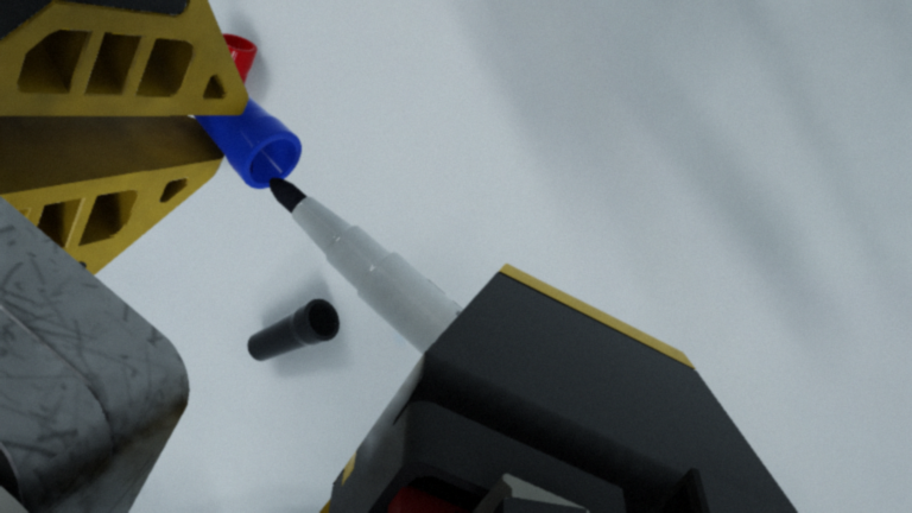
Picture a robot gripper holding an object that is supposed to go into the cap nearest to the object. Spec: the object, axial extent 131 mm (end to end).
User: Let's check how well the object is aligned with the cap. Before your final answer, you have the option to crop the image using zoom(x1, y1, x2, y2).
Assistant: zoom(210, 70, 400, 260)
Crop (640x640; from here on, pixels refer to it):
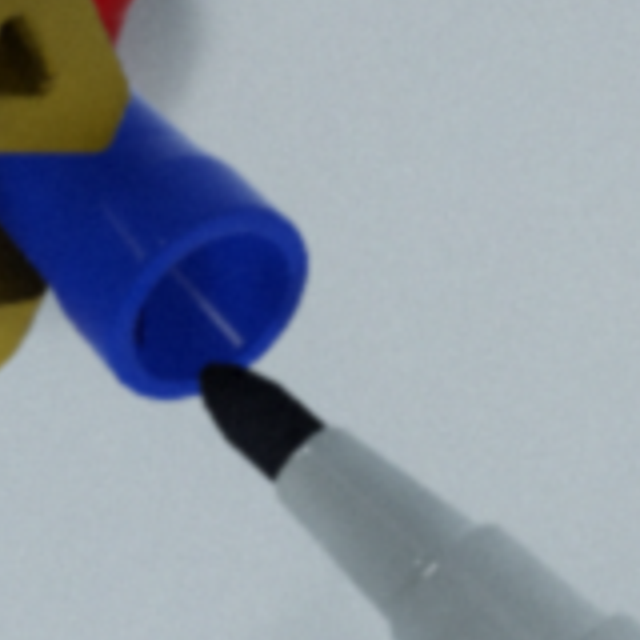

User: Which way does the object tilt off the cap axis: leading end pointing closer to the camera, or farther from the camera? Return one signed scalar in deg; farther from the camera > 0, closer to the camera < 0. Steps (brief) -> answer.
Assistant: If it were straight, the object would be seen about 53° from end-on
It's seen about 67° from end-on
Its tail end leans 67 - 53 = 14° farther from the camera, so its leading end points closer to the camera
=> -14

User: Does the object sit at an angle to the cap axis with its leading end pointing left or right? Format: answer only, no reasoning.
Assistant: Left

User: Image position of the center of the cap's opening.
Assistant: [213, 309]

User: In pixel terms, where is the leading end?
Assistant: [204, 369]

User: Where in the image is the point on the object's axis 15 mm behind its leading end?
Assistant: [386, 530]

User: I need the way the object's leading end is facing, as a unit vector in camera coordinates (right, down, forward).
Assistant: [-0.74, -0.64, 0.21]

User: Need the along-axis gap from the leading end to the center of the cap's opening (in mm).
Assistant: 2.8

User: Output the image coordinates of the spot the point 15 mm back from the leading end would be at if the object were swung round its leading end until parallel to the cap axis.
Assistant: [351, 526]

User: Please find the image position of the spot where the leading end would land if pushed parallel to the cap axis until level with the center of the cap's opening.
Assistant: [178, 341]

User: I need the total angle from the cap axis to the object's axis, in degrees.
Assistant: 15
